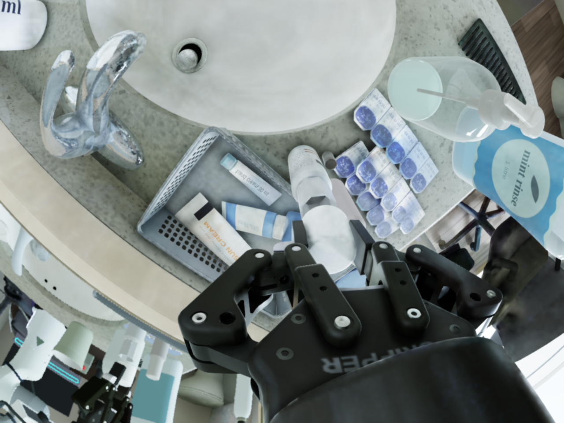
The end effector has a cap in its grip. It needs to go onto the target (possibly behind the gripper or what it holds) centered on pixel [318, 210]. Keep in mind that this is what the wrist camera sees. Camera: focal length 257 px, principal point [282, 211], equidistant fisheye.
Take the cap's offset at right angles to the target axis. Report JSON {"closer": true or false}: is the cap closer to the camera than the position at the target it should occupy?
{"closer": false}

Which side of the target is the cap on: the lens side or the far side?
the far side

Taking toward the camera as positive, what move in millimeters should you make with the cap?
5.0 mm

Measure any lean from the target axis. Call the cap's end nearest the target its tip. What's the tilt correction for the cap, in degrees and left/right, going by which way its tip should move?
2.2° left
